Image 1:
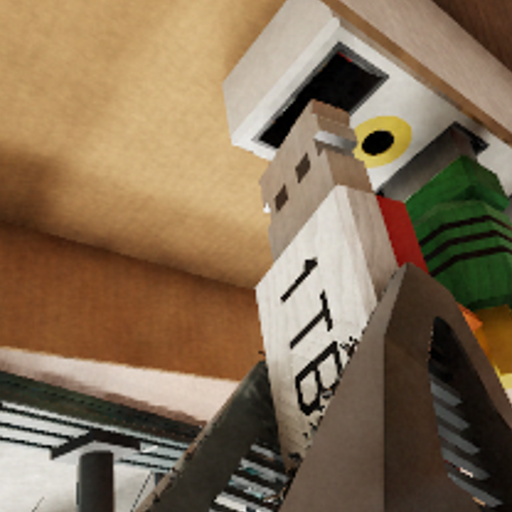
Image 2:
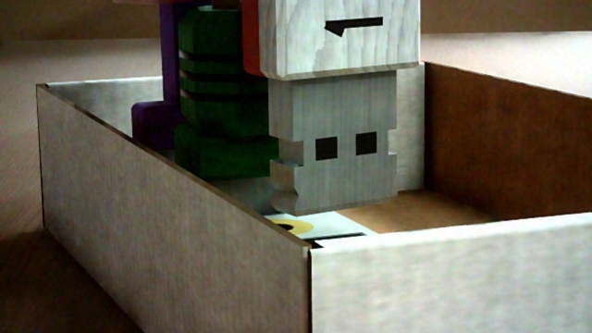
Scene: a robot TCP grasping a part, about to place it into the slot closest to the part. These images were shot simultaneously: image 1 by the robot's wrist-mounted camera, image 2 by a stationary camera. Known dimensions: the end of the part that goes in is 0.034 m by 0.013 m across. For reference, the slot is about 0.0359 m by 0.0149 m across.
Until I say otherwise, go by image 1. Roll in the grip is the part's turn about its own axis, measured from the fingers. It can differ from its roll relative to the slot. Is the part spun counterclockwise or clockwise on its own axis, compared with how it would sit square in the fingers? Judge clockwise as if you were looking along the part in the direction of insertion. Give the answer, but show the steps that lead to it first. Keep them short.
Across its leading end, its midline runs from (282, 138) to (318, 149)
Square in the fingers, that would run from (284, 136) to (316, 152)
So it's rolled about 10° counterclockwise
Answer: Counterclockwise

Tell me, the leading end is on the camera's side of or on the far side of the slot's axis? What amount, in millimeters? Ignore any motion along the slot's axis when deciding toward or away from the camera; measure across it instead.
Far side, 0.1 mm

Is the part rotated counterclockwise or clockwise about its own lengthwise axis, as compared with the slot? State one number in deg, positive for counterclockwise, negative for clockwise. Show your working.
Across its leading end, its midline runs from (282, 138) to (318, 149)
Matched to the slot, that would run from (284, 136) to (316, 152)
So it's rolled about 10° counterclockwise
Answer: 10

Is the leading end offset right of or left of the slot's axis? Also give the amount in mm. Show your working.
Leading end at (300, 144), slot at (318, 109)
Gap along the axis ≈ 12.3 mm
Pushed straight in, it lands at (293, 116)
Its miss has a component of 25.7 px left
Scale that way ≈ 3.2 px/mm
Offset = 25.7 / 3.2 = 8.0 mm
Answer: Left, 8.0 mm
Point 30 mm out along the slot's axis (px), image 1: (338, 180)
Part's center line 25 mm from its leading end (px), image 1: (316, 207)
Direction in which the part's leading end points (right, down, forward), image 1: [-0.19, -0.83, 0.52]
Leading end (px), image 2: (334, 206)
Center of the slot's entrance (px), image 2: (307, 247)
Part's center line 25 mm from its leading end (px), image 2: (333, 117)
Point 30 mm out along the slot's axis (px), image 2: (305, 142)
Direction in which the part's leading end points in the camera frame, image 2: [0.02, 0.98, 0.19]
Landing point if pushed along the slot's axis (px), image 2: (335, 249)

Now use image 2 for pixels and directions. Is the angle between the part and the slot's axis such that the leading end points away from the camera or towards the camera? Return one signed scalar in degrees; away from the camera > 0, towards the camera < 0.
1

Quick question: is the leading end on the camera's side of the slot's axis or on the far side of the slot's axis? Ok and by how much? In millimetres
Camera's side, 2.2 mm

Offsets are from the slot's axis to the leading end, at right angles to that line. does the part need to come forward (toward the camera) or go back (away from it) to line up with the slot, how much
back, 2.2 mm
